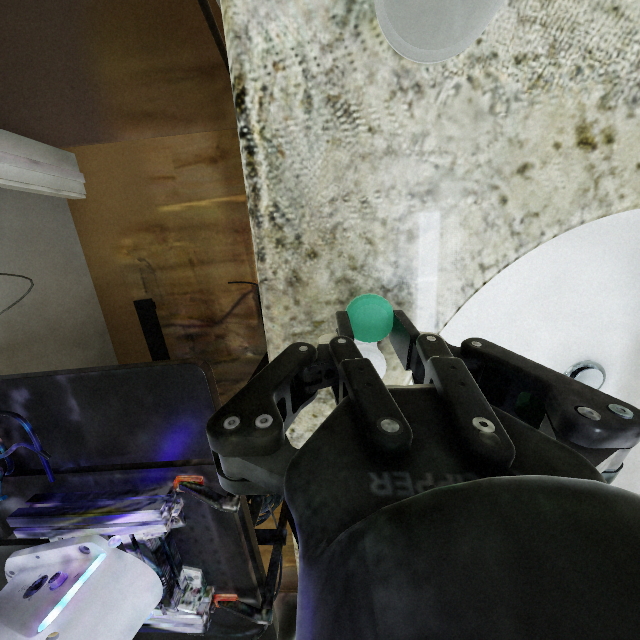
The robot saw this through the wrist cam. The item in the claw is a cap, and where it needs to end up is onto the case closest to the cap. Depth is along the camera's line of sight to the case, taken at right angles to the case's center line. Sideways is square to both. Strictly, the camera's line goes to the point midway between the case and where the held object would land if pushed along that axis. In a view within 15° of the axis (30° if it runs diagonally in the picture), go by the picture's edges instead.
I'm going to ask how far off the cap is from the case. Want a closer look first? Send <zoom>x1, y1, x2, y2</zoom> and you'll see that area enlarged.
<zoom>320, 260, 430, 370</zoom>
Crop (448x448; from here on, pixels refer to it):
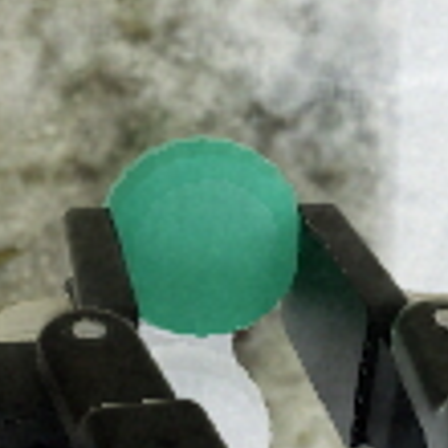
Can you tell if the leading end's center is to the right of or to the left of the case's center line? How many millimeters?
3 mm right
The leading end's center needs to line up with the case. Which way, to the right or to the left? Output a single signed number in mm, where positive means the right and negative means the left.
-3
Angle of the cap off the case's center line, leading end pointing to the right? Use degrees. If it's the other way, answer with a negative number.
-0.9
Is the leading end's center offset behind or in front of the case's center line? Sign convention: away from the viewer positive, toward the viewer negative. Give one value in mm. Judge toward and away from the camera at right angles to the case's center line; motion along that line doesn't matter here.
-7
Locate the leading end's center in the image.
[197, 232]
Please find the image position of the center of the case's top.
[191, 266]
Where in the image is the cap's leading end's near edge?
[161, 141]
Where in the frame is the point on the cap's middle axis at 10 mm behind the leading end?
[205, 249]
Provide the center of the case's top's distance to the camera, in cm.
18.3 cm
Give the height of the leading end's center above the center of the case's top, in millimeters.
7
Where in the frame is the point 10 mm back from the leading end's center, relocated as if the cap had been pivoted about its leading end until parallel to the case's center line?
[205, 251]
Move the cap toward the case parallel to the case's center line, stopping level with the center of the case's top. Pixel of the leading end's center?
[192, 221]
